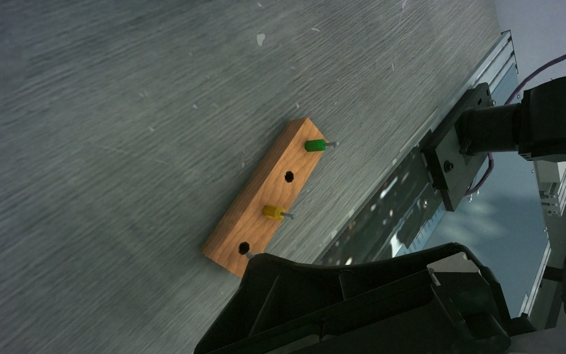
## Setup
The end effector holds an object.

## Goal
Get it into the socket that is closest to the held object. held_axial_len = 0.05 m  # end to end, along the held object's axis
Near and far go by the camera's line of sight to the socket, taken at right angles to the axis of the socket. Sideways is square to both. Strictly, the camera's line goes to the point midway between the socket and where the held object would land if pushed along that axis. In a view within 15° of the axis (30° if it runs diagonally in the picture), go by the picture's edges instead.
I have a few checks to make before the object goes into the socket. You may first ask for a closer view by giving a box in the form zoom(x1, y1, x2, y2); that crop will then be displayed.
zoom(200, 190, 300, 290)
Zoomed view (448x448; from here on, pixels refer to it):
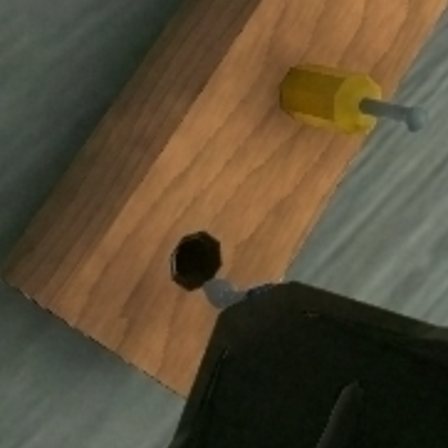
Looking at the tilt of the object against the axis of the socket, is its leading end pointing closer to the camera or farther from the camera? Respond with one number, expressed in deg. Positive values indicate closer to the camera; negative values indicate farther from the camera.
-0.9
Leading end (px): (207, 286)
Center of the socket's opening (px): (196, 261)
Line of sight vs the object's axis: 31.6 deg
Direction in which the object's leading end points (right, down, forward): [-0.57, -0.03, 0.82]
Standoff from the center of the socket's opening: 5 mm
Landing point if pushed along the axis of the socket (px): (190, 277)
